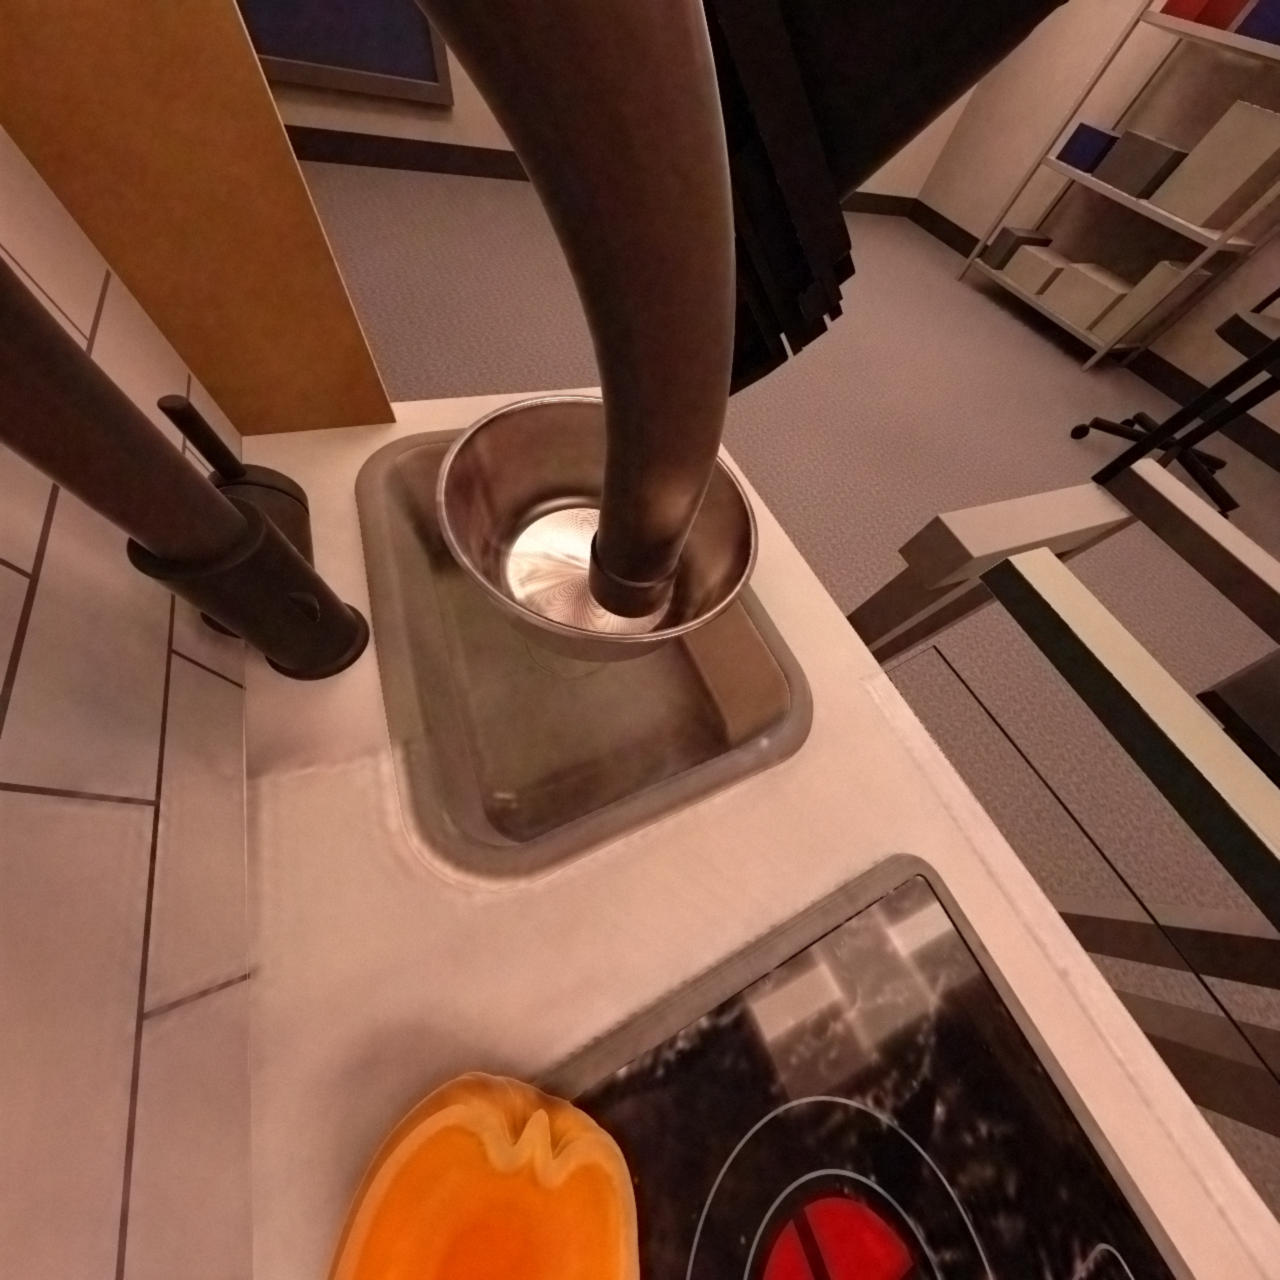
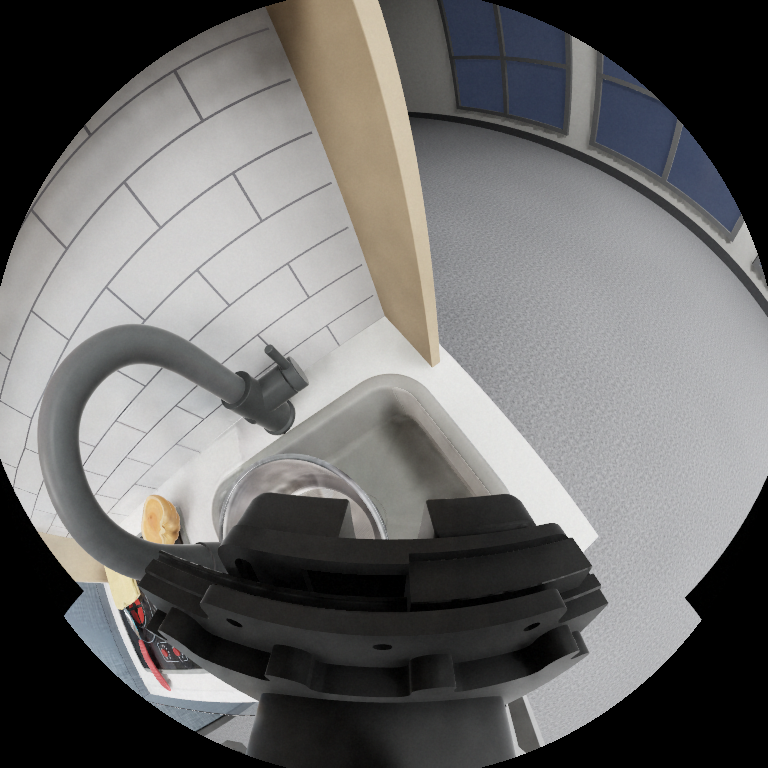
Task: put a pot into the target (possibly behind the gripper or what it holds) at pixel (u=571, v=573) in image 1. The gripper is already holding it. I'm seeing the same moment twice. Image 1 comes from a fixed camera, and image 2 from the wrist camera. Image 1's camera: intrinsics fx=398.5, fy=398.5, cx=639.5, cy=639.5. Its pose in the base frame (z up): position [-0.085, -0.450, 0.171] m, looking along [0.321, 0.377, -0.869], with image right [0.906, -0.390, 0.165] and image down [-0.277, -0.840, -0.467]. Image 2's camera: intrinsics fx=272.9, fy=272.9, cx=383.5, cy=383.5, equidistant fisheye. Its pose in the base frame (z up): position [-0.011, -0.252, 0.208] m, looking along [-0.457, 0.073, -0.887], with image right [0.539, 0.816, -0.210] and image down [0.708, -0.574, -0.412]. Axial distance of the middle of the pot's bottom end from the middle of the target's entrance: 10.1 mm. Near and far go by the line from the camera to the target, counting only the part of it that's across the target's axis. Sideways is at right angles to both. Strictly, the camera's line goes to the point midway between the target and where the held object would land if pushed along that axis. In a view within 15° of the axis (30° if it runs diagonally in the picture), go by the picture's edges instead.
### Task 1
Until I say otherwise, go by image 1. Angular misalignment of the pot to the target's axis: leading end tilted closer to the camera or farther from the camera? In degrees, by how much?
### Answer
2° farther
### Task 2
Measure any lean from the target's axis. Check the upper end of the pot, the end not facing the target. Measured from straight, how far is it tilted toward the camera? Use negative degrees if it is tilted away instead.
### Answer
2°
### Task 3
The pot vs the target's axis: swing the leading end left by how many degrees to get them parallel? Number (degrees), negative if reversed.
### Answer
-4
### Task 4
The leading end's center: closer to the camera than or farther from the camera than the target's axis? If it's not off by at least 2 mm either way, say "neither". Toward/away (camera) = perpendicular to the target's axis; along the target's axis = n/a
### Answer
closer
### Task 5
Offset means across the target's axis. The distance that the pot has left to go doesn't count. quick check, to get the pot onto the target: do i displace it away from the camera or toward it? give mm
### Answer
away from the camera, 5 mm
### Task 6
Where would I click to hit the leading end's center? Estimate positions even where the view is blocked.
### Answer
(594, 571)
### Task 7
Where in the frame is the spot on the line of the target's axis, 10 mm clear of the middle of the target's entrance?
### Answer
(571, 561)
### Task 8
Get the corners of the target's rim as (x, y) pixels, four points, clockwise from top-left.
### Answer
(364, 448), (632, 419), (815, 721), (449, 884)
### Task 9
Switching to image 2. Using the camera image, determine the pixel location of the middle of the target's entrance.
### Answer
(332, 523)
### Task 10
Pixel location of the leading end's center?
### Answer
(323, 539)
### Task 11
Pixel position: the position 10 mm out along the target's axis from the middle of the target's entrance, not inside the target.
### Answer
(327, 524)
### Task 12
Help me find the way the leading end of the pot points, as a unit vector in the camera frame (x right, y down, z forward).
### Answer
[0.23, 0.35, 0.91]
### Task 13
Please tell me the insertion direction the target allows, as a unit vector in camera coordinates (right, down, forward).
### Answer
[0.21, 0.41, 0.89]
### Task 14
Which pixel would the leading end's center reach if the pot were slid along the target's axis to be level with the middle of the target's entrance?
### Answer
(329, 538)
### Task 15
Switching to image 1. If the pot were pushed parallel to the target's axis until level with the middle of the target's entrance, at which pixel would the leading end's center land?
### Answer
(593, 584)
